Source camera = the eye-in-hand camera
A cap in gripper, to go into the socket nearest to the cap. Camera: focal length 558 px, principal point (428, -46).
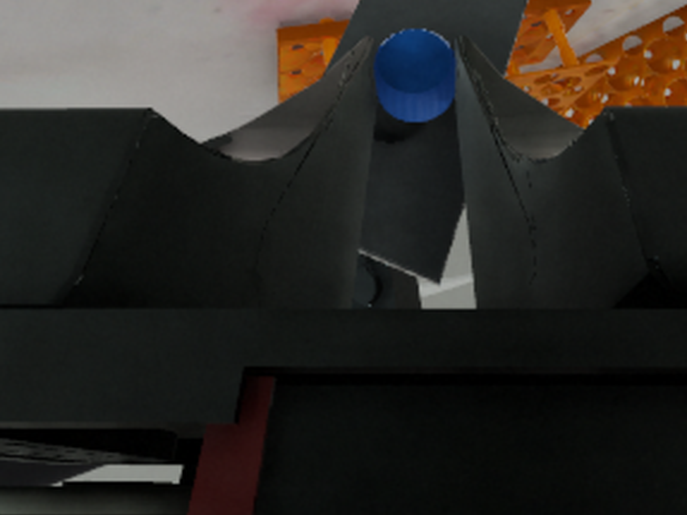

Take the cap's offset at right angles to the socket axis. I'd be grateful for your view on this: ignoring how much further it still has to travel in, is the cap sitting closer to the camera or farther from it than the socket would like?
closer

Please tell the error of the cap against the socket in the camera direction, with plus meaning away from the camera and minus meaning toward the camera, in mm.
-4.3 mm

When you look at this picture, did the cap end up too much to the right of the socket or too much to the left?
right

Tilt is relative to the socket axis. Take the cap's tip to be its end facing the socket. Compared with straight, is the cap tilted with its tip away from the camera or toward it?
It's tilted with its tip toward the camera.

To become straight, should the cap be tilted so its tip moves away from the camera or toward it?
It should be tilted so its tip moves away from the camera.
